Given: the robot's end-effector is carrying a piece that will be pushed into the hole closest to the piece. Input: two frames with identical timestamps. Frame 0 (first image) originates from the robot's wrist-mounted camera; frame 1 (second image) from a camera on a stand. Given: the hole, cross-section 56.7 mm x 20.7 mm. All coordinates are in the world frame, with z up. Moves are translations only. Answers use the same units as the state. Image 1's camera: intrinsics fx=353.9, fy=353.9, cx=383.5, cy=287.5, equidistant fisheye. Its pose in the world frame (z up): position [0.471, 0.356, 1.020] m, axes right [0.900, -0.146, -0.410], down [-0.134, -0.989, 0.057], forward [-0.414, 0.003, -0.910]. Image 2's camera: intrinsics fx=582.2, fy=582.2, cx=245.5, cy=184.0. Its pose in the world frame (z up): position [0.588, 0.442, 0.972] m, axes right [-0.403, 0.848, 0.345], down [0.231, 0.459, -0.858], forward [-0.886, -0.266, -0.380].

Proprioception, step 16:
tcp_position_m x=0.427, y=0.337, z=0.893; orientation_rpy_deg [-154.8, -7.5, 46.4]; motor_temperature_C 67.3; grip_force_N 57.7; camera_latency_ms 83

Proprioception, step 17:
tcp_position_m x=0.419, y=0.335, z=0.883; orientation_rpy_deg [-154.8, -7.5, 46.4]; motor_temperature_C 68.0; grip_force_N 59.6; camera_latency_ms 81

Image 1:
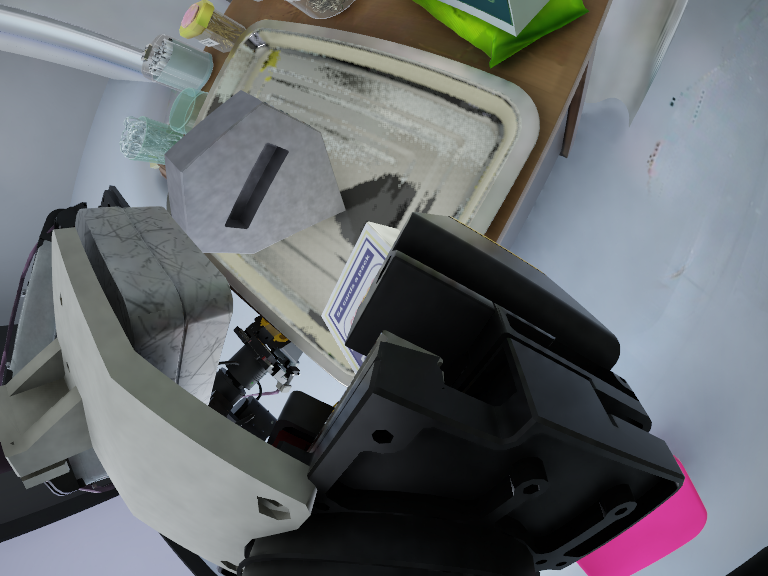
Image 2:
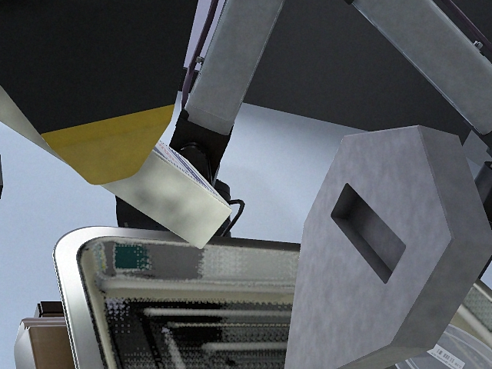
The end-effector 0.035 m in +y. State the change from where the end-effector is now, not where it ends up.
x=0.000, y=0.035, z=0.000
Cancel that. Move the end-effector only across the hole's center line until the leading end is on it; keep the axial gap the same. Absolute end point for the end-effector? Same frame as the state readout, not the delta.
x=0.419, y=0.335, z=0.883
